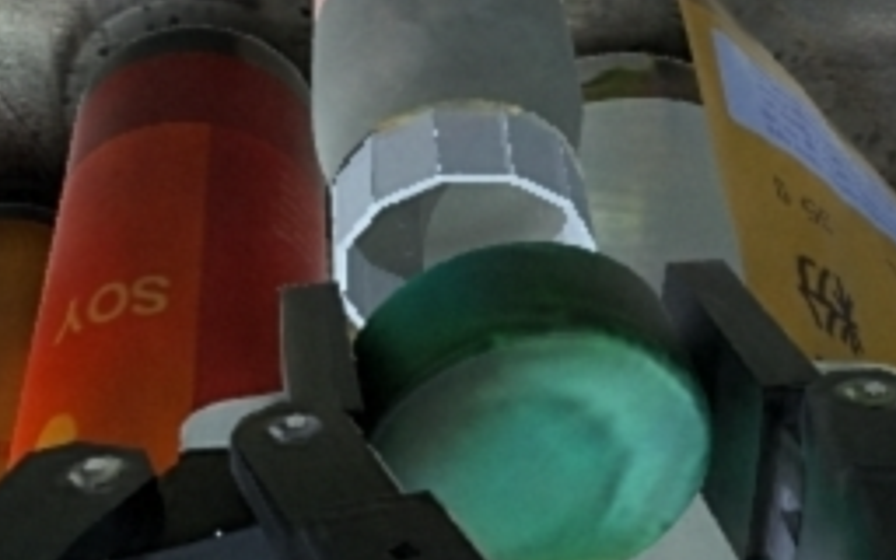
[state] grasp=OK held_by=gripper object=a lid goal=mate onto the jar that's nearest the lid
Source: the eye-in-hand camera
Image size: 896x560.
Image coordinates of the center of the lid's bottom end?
(505,383)
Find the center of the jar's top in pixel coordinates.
(463,273)
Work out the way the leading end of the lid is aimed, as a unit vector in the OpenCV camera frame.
[-0.05, -0.65, 0.76]
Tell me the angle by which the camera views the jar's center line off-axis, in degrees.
45
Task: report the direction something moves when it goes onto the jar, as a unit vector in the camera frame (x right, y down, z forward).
[0.00, -0.79, 0.62]
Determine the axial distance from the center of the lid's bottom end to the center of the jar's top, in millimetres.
27
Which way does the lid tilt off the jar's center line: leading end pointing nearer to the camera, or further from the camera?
further
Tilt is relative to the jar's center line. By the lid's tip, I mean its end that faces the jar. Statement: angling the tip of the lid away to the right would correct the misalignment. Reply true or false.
true
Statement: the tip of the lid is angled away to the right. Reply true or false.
false
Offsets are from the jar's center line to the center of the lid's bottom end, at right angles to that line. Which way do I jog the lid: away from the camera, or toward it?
away
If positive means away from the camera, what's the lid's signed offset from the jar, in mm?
-7 mm
